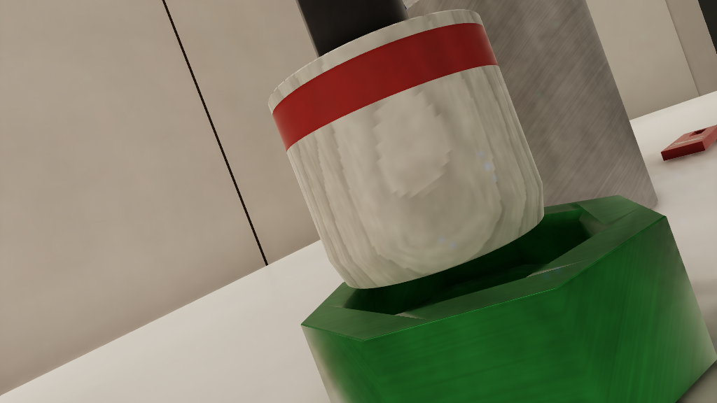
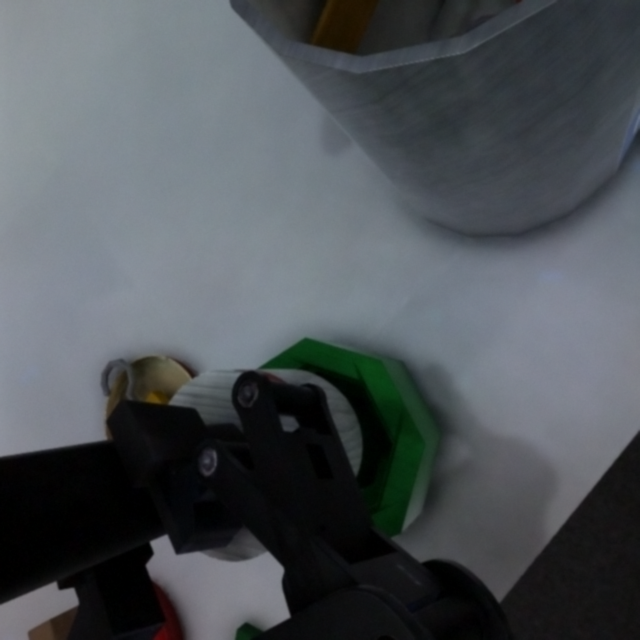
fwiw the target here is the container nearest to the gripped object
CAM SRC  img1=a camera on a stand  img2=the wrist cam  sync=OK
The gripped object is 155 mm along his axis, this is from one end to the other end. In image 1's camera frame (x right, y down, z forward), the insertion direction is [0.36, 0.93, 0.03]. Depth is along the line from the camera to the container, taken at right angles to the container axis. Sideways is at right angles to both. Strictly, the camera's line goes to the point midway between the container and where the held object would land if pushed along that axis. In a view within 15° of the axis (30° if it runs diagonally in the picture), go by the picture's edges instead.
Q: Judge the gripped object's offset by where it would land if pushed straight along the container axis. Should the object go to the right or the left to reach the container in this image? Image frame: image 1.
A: The right
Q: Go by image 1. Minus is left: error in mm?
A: -4 mm
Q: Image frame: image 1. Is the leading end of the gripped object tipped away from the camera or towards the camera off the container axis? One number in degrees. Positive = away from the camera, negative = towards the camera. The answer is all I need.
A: 0
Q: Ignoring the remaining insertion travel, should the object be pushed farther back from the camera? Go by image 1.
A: No.
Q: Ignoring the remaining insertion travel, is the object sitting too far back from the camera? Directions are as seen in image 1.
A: Yes.
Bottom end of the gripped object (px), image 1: [441, 247]
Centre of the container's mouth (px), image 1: [464, 257]
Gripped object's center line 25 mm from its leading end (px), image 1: [404, 149]
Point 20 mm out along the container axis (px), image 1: [434, 177]
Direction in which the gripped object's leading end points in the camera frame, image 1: [0.36, 0.93, 0.03]
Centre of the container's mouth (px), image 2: [314, 447]
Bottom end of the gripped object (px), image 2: [300, 441]
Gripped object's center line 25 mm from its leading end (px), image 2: [263, 451]
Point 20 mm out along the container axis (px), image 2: [287, 456]
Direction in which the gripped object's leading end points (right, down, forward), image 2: [0.44, 0.09, 0.89]
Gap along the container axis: 0.004 m
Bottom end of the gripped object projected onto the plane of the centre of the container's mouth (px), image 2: [305, 439]
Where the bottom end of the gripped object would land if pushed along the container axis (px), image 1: [446, 261]
